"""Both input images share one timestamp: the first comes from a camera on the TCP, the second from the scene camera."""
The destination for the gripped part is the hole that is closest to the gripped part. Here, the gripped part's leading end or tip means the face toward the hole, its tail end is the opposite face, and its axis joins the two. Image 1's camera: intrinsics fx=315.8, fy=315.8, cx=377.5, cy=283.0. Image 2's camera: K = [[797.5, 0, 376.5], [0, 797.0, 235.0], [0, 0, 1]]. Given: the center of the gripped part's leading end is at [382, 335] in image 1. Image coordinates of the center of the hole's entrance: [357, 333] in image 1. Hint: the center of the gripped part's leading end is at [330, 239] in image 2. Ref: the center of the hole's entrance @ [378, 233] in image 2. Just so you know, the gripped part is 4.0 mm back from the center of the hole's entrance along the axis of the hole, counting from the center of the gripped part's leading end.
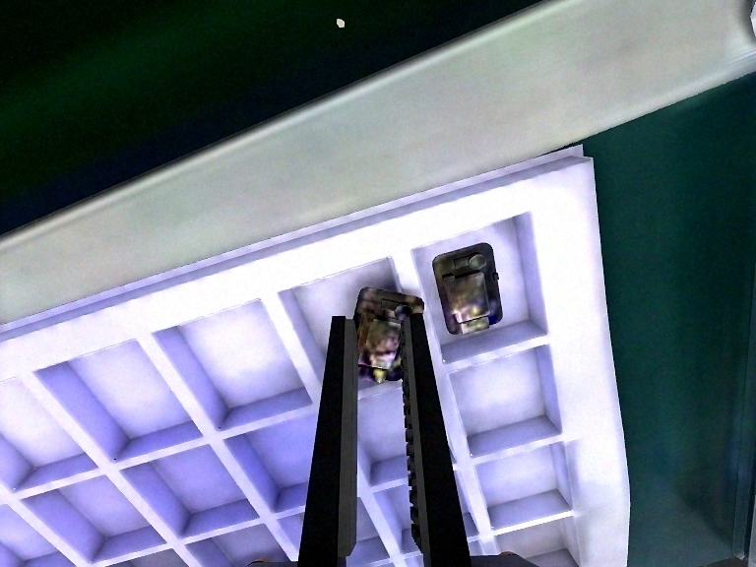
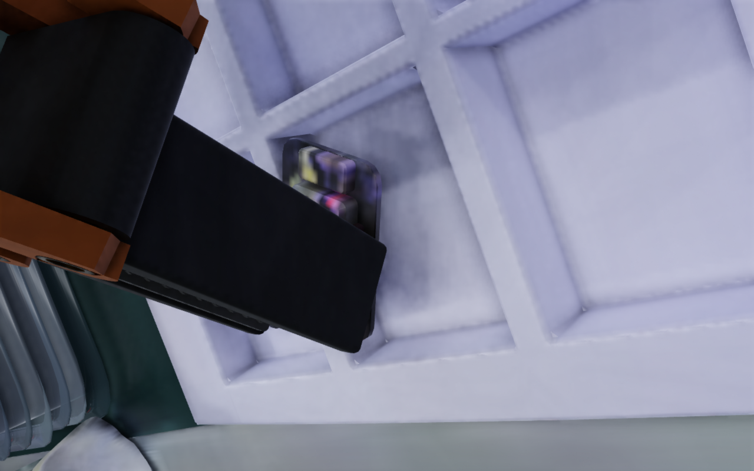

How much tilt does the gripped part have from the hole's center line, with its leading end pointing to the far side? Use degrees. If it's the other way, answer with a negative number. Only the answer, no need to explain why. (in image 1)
1
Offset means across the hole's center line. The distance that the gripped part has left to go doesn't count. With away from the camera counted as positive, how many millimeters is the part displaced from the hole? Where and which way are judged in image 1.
-0.7 mm
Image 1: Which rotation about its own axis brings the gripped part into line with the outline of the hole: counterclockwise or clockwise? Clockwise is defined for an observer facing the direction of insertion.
Counterclockwise
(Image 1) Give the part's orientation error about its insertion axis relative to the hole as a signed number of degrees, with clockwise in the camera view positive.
31°
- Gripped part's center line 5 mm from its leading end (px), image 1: [382, 342]
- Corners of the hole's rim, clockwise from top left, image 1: [276, 292], [391, 255], [428, 369], [327, 399]
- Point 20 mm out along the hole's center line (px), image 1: [356, 361]
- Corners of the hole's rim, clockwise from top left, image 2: [264, 138], [413, 61], [516, 348], [350, 369]
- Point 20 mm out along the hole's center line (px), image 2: [307, 263]
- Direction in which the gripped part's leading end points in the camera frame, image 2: [0.65, -0.29, 0.70]
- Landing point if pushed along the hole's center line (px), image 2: [343, 233]
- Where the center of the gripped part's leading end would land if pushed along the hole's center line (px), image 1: [381, 330]
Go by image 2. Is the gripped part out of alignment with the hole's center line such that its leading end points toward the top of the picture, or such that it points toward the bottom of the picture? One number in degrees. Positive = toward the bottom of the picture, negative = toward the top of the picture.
-1
